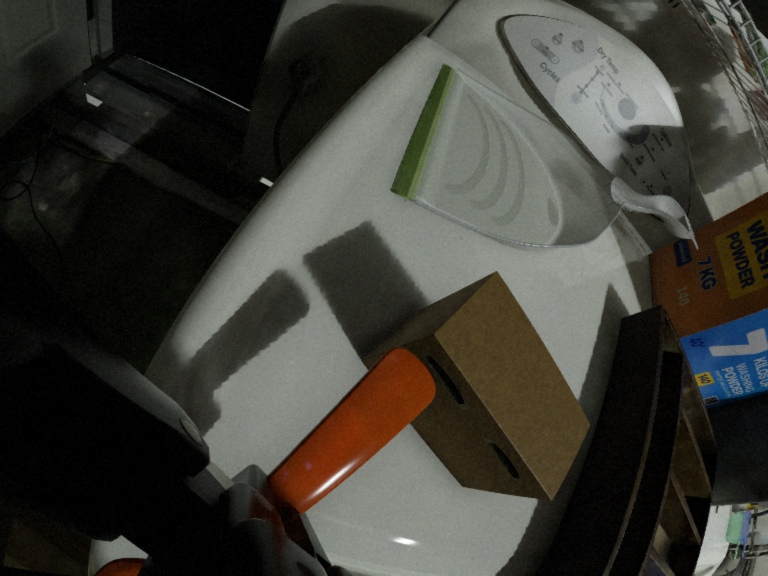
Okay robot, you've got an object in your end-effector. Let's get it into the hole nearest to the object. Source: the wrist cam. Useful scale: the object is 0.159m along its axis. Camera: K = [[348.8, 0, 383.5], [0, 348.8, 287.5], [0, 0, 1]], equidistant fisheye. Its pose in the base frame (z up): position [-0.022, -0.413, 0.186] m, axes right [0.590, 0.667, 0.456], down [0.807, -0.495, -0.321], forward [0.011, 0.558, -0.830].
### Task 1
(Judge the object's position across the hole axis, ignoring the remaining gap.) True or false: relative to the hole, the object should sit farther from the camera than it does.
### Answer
True
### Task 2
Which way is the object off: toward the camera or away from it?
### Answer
Toward the camera, 10 mm.
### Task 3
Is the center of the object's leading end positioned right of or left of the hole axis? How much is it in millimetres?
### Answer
10 mm left
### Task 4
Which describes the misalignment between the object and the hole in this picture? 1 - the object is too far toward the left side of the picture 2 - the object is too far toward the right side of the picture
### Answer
1
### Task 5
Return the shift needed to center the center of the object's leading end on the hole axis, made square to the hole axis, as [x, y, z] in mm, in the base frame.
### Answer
[12.9, 0.0, -6.5]
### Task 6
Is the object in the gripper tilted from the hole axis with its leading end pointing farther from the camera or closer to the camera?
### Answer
Closer
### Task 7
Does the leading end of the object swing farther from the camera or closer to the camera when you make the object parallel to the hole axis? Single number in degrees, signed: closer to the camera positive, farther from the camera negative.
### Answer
-8
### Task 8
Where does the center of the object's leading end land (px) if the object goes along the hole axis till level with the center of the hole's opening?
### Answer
(436, 350)
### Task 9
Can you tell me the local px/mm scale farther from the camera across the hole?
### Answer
1.4
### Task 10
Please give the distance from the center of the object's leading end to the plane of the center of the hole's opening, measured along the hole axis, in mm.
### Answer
8
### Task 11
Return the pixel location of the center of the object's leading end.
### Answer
(422, 364)
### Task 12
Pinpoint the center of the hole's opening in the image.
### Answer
(446, 380)
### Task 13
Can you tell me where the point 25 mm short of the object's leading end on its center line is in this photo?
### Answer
(369, 417)
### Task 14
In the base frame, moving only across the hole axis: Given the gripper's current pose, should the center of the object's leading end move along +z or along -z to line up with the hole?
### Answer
-z
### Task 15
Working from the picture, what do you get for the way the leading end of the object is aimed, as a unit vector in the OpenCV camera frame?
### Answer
[0.69, -0.57, 0.45]
